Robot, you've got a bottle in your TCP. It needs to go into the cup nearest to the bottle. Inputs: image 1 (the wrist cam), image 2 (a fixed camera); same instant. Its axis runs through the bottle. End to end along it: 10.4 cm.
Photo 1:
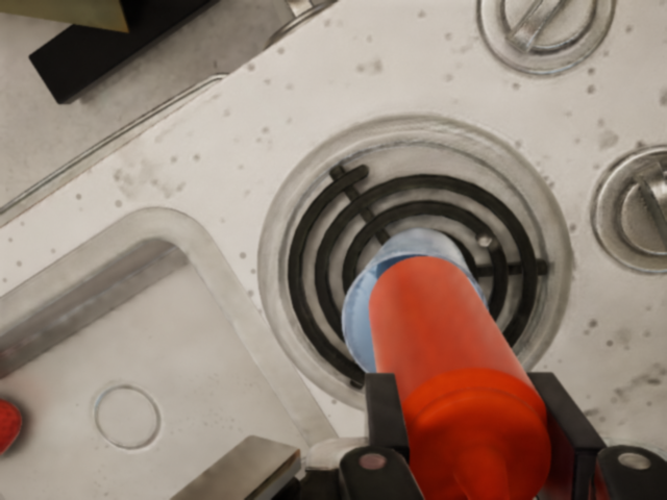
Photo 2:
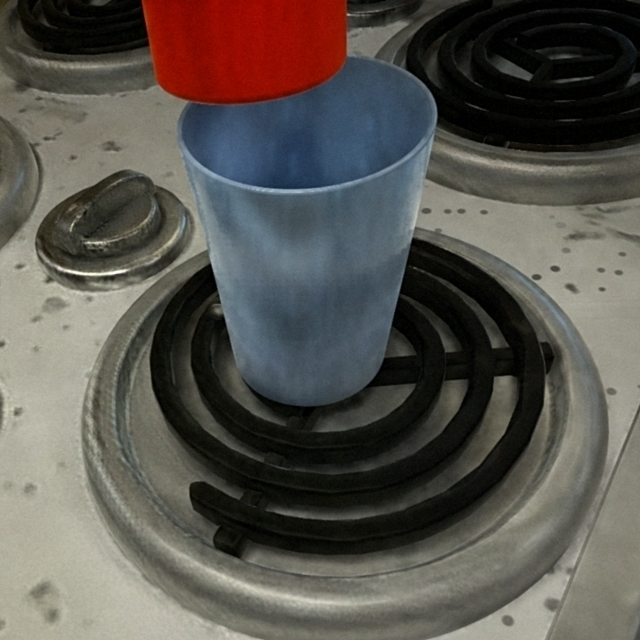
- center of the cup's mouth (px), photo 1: [414, 323]
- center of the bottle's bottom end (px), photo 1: [421, 306]
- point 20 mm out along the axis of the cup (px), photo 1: [413, 343]
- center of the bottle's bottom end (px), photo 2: [250, 71]
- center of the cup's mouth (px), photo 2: [305, 115]
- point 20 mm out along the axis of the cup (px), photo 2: [299, 5]
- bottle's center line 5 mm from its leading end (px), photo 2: [248, 41]
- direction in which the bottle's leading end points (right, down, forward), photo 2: [0.11, 0.75, 0.66]
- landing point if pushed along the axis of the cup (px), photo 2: [256, 126]
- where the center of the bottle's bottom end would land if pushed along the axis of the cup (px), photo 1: [422, 297]
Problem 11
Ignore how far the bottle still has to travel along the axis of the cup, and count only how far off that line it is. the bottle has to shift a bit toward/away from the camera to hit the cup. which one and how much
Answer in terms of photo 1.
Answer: away, 9 mm
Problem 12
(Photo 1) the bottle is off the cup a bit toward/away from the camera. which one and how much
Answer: toward, 9 mm
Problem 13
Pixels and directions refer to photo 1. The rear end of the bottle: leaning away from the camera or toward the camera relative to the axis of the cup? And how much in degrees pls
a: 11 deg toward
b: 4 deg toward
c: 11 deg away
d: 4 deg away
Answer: d
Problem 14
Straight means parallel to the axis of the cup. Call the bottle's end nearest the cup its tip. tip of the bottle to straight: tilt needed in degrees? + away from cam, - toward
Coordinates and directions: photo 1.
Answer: +4°
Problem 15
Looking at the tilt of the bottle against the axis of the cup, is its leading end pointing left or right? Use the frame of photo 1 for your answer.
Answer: left
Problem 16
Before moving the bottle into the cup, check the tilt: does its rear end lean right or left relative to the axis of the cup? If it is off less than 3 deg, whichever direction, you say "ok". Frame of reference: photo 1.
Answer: right
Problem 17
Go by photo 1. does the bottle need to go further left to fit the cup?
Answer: yes
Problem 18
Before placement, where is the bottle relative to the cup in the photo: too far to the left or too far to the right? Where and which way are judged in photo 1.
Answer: It's too far to the right.
